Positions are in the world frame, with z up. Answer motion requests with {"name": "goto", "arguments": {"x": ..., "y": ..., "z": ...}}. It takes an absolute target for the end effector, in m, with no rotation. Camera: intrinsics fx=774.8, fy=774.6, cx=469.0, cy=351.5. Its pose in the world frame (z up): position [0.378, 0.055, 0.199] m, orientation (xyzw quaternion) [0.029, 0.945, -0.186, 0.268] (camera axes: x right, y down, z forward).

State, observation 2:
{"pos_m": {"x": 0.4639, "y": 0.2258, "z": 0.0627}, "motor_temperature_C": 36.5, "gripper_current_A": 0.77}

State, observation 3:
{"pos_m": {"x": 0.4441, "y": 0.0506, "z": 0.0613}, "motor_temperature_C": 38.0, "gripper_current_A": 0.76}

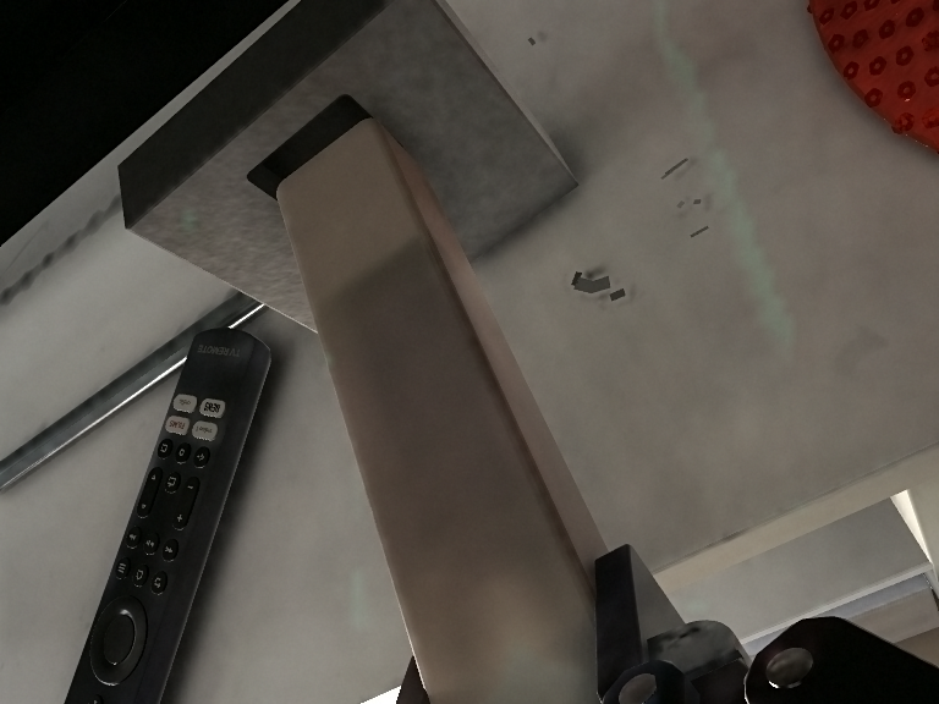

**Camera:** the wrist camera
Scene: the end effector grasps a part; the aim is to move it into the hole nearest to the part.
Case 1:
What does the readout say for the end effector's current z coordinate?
0.0613 m
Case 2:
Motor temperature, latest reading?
38.0 C
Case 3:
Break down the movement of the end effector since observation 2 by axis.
{"x": -0.0198, "y": -0.1752, "z": -0.0014}
